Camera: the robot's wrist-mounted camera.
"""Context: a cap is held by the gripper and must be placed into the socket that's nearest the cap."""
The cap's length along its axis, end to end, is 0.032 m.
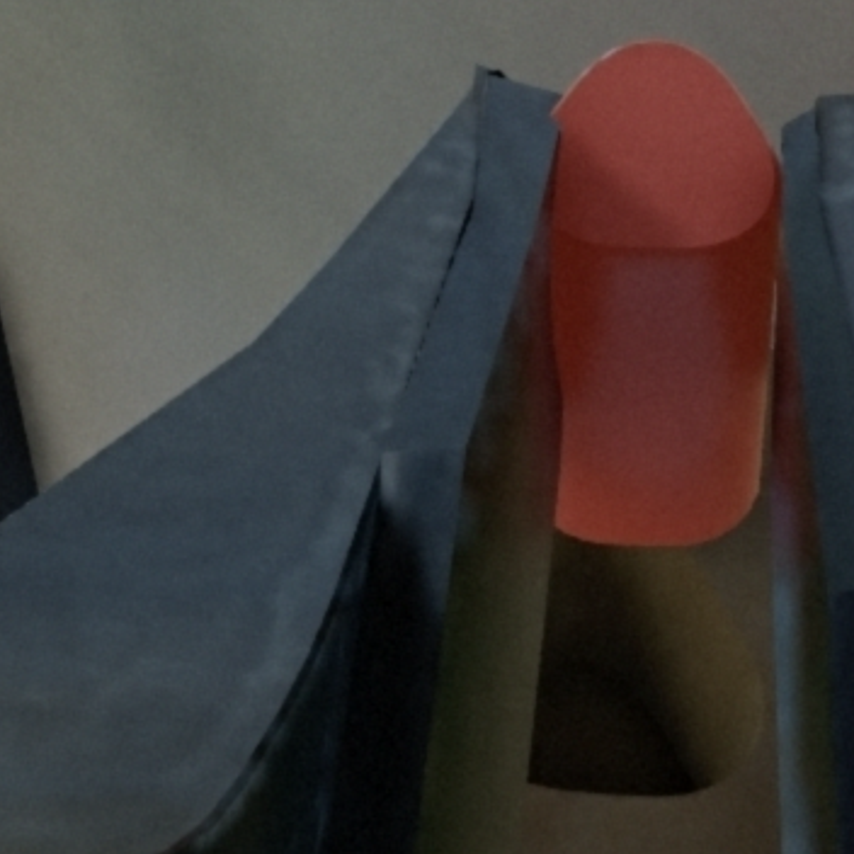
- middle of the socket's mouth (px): [611, 663]
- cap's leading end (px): [644, 450]
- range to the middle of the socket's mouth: 18.0 cm
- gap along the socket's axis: 16.6 mm
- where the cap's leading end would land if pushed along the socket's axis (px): [609, 604]
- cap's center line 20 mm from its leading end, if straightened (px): [693, 235]
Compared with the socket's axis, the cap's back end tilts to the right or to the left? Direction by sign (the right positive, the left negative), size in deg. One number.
-5
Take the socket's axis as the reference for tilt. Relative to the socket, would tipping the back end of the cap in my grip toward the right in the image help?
Yes
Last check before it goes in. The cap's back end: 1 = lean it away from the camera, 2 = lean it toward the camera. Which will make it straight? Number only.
1
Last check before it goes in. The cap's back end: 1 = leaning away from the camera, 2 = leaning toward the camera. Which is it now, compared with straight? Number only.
2
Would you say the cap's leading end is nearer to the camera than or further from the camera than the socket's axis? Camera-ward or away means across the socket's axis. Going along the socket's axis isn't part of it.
further
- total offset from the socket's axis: 3.8 mm
